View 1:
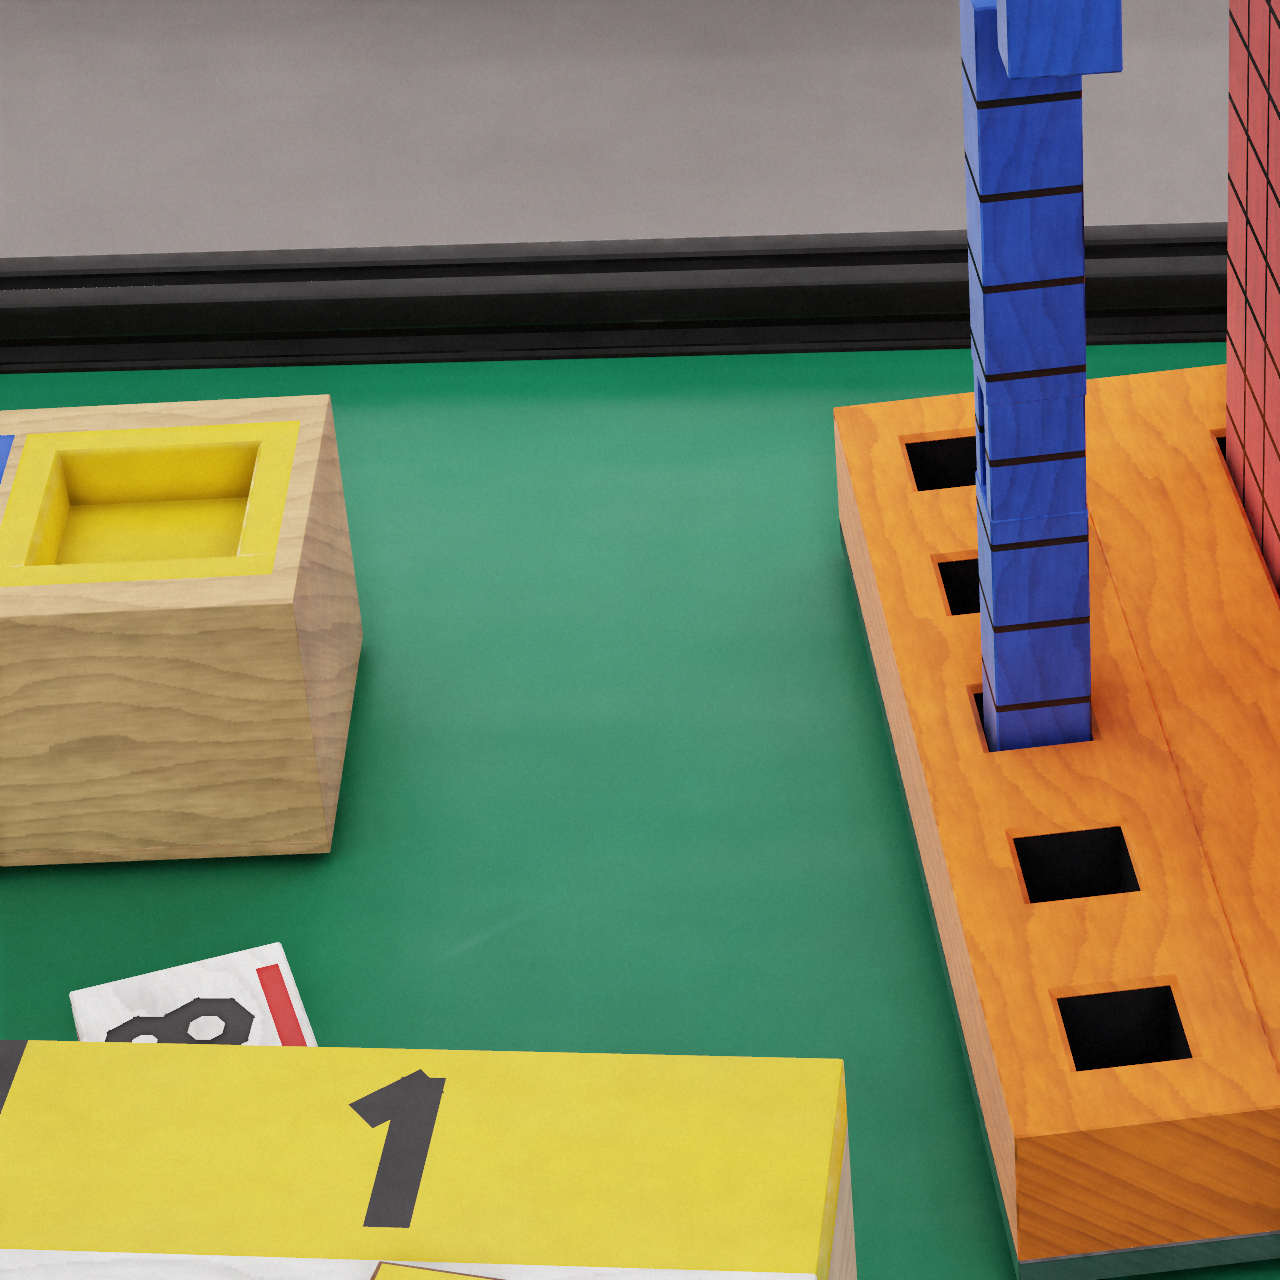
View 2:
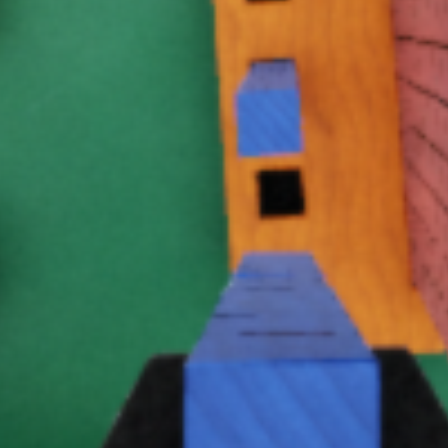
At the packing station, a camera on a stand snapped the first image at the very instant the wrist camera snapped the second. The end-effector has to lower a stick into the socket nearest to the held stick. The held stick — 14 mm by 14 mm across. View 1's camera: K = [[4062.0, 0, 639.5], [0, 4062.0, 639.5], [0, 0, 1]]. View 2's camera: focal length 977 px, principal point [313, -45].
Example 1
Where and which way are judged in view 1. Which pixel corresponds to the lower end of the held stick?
[1059, 60]
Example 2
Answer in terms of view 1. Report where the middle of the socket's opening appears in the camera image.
[1076, 859]
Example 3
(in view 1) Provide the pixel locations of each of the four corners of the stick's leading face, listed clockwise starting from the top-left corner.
[997, 49], [1109, 41], [1123, 72], [1008, 80]
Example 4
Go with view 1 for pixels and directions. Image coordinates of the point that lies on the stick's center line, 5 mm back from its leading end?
[1058, 21]
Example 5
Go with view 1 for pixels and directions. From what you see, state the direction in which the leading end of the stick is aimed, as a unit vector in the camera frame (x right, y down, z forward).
[0.07, 0.91, 0.41]
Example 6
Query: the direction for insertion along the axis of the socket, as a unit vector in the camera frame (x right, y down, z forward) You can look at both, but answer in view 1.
[0.08, 0.82, 0.56]
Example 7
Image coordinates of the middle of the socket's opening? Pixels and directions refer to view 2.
[280, 193]
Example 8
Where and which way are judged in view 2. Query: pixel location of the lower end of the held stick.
[277, 286]
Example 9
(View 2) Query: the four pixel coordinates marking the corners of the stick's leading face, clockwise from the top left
[243, 252], [310, 251], [311, 321], [243, 323]
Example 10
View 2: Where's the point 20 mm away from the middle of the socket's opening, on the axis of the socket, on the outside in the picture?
[280, 204]
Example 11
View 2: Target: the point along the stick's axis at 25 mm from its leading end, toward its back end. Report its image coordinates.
[277, 299]
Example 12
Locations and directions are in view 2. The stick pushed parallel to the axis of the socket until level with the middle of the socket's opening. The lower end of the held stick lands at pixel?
[280, 184]
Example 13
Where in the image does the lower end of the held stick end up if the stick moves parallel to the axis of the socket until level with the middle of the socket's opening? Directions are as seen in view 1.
[1074, 847]
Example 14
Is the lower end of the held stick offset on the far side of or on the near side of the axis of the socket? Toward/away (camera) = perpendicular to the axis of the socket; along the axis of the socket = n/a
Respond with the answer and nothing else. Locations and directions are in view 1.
Far side
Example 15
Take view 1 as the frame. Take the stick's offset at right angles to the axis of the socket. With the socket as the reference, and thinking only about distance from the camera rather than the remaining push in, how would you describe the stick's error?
Further from the camera than the target
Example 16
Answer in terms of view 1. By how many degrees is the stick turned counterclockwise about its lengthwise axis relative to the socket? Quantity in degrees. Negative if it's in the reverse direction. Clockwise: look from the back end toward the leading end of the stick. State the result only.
-4
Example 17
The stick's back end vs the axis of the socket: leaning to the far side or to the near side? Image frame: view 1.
Far side
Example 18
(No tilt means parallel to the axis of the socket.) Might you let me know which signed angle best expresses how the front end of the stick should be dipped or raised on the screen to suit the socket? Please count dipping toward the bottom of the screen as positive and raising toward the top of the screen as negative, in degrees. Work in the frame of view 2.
-10°
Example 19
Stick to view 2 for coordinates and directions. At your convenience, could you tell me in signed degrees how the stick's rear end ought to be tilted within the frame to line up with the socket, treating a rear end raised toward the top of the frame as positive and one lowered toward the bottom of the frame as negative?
-10°
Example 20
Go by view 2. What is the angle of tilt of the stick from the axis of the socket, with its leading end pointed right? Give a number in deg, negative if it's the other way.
-1
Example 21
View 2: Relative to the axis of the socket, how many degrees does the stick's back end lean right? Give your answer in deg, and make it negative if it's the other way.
1
